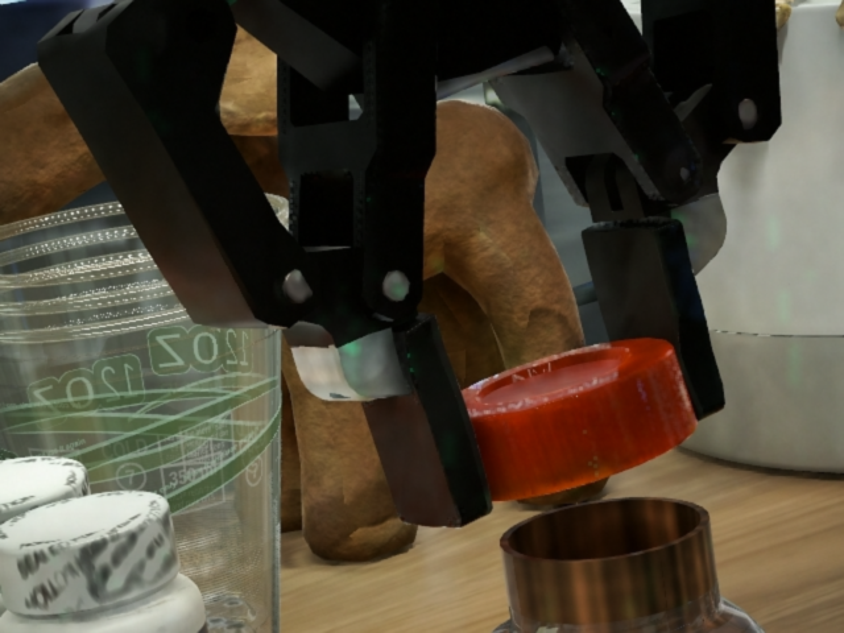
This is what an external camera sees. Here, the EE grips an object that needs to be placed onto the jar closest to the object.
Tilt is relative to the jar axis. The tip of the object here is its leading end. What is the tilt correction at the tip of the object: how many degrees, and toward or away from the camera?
2.7° away from the camera
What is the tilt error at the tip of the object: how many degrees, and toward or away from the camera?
2.7° toward the camera
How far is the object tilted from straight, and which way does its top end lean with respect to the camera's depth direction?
2.7 degrees, top end away from the camera
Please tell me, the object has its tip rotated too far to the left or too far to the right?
Too far to the right.
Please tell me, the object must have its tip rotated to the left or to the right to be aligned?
To the left.
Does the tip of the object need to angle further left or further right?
Further left
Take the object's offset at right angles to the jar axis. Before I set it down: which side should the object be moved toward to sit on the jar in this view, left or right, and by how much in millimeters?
Right, 3 millimeters
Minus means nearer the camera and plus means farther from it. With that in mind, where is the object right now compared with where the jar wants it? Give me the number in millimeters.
+4 mm
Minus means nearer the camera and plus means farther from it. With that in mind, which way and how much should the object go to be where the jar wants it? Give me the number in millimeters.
-4 mm
